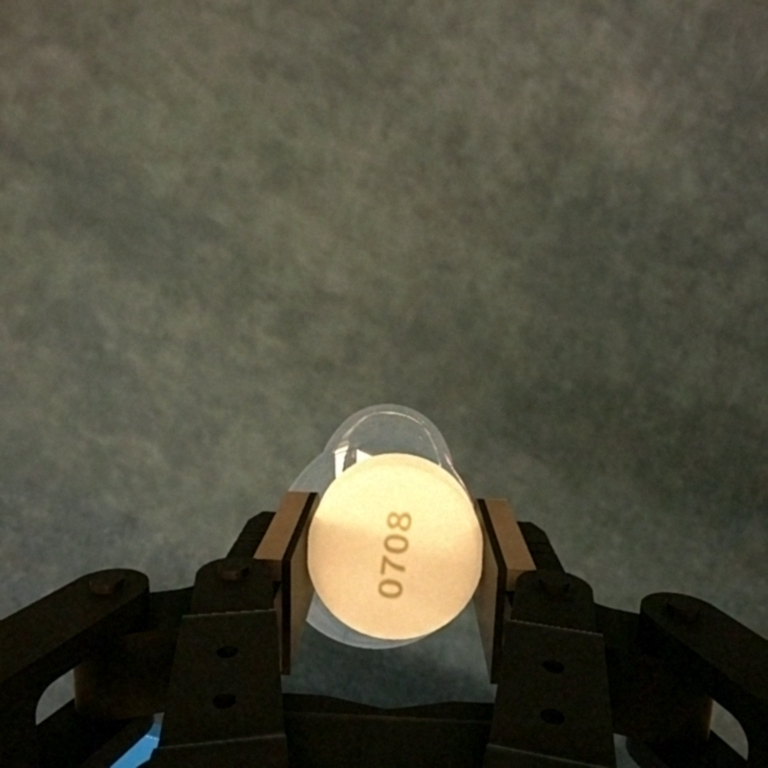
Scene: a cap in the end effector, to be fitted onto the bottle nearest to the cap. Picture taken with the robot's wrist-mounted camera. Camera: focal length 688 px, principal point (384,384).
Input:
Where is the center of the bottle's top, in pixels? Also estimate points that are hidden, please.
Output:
(370,586)
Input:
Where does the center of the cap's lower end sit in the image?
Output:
(395,531)
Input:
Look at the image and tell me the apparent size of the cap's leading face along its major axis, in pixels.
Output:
160 px
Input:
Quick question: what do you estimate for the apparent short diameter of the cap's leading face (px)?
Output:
156 px
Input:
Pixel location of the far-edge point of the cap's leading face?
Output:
(387,608)
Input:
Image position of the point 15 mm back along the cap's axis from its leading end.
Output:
(394,553)
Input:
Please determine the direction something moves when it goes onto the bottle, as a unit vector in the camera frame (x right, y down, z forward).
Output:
[0.03, -0.05, 1.00]
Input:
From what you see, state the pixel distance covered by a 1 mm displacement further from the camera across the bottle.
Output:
4.2
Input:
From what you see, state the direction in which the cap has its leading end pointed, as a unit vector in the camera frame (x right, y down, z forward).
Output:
[0.03, -0.07, 1.00]
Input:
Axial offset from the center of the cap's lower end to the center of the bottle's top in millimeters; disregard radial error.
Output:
7.7 mm
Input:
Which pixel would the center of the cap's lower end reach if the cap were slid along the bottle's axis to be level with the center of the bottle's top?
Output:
(395,522)
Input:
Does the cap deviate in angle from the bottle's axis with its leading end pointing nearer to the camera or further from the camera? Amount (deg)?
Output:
nearer, 1 degree
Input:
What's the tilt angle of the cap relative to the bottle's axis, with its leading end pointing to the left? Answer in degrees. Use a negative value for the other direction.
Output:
0
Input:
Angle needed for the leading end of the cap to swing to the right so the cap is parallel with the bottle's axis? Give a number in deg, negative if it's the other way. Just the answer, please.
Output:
0
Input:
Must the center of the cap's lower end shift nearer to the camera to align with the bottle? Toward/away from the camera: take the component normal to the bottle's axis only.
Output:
no
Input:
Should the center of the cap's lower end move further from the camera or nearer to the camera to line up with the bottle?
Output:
further
